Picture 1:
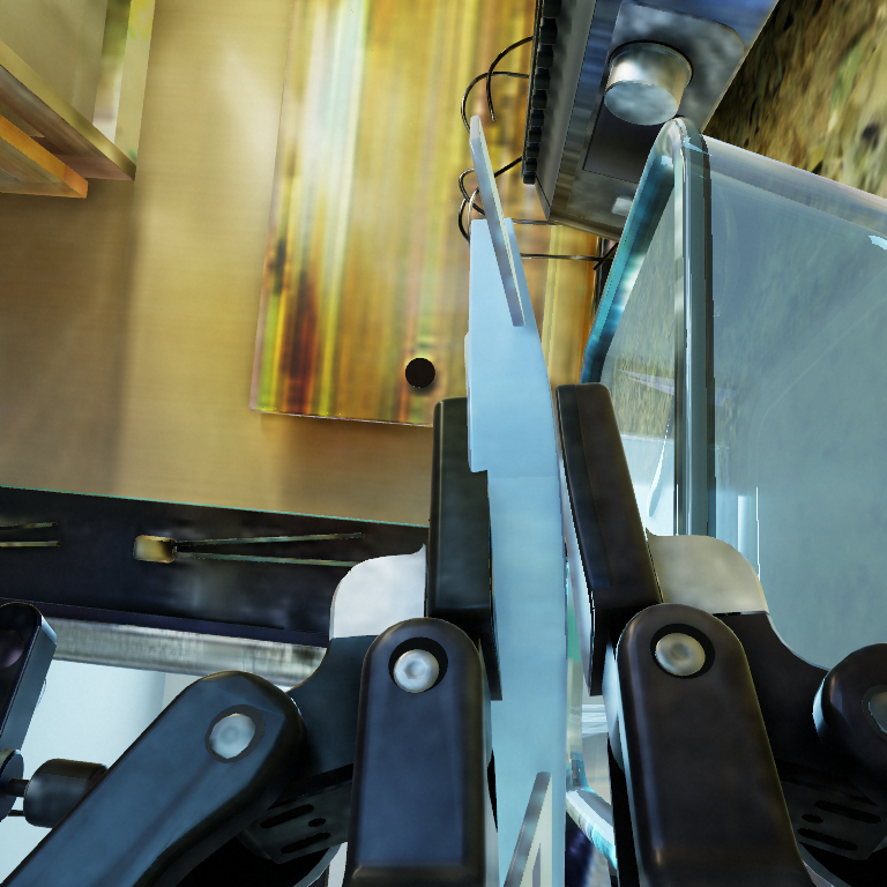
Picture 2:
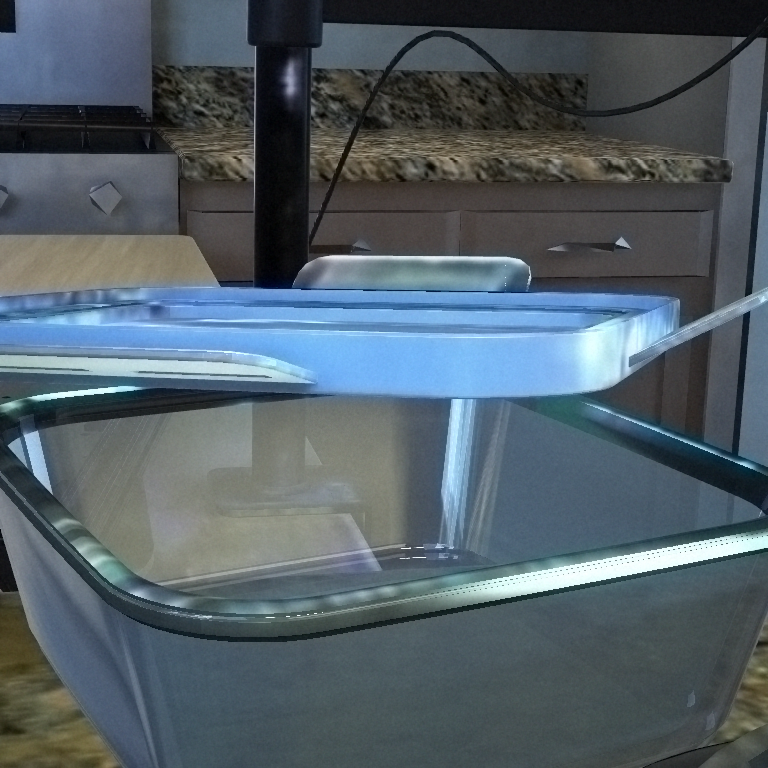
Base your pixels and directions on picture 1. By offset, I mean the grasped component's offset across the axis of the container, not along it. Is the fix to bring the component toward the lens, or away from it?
Away from the lens, 12.5 mm.
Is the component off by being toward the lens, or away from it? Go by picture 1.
Toward the lens, 12.5 mm.
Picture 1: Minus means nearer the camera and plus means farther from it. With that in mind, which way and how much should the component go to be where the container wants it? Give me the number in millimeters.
+12.5 mm
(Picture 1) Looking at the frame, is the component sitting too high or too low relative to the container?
Too low
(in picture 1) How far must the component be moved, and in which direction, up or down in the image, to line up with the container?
21.1 mm up
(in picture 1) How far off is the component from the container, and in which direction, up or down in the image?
21.1 mm down
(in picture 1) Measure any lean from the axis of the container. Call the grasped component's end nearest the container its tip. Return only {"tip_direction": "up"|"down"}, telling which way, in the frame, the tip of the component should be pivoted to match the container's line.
{"tip_direction": "down"}
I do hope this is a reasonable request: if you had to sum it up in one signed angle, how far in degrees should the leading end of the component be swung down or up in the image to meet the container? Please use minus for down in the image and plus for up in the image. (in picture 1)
-7.4°
